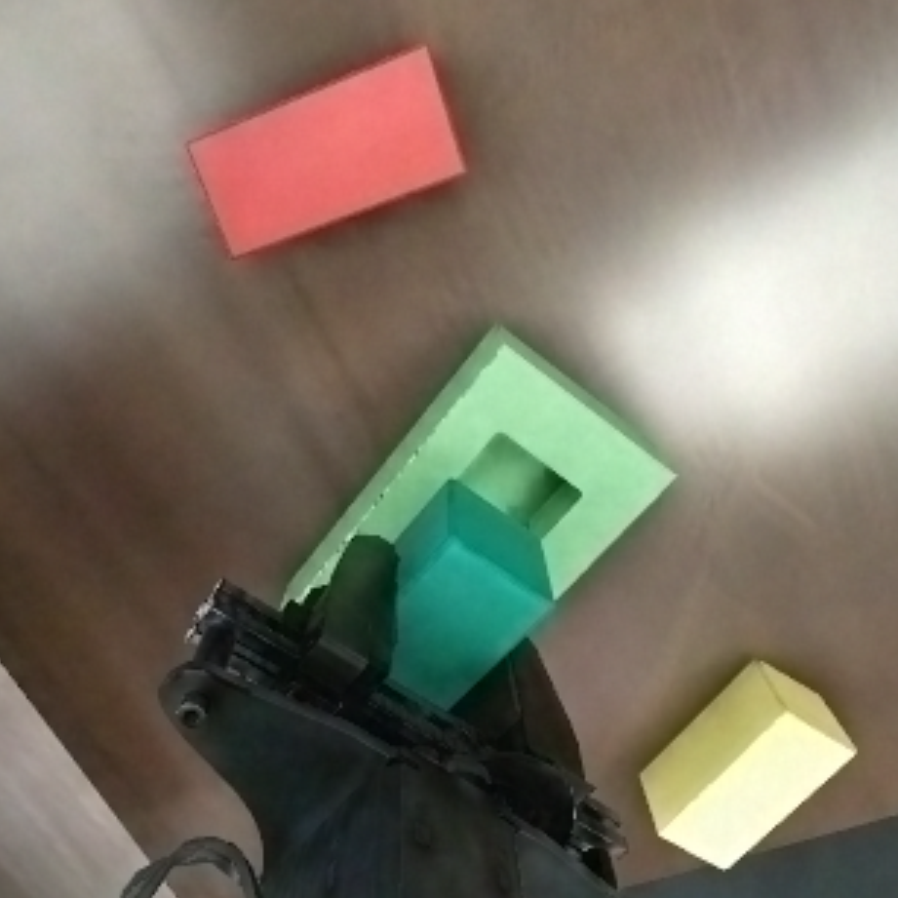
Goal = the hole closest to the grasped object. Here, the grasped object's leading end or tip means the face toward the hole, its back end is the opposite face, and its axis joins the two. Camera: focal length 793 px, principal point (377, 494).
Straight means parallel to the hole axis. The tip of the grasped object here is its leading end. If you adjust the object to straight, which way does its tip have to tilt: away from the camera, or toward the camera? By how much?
Away from the camera, 4 degrees
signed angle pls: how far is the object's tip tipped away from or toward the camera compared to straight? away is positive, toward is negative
-4°
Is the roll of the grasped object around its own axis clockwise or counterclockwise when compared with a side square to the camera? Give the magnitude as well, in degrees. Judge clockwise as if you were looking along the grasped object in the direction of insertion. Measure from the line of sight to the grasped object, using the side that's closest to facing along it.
35° clockwise
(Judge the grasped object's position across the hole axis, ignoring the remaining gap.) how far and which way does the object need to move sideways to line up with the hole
13 mm right
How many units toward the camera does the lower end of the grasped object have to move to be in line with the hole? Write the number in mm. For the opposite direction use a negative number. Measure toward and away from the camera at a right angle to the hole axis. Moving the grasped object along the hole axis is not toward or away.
1
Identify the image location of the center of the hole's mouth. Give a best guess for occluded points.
(470, 543)
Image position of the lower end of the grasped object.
(422, 588)
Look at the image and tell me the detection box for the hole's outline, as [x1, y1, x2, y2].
[363, 429, 585, 643]
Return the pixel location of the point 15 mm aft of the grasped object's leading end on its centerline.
(421, 623)
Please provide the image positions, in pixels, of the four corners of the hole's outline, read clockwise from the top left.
(498, 429), (585, 493), (445, 643), (363, 589)
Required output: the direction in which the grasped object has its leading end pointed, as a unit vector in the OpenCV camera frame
[0.07, -0.46, 0.88]
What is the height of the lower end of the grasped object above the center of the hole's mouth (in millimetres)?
23
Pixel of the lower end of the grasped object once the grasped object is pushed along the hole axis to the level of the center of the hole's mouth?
(424, 548)
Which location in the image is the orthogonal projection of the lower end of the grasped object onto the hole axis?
(473, 583)
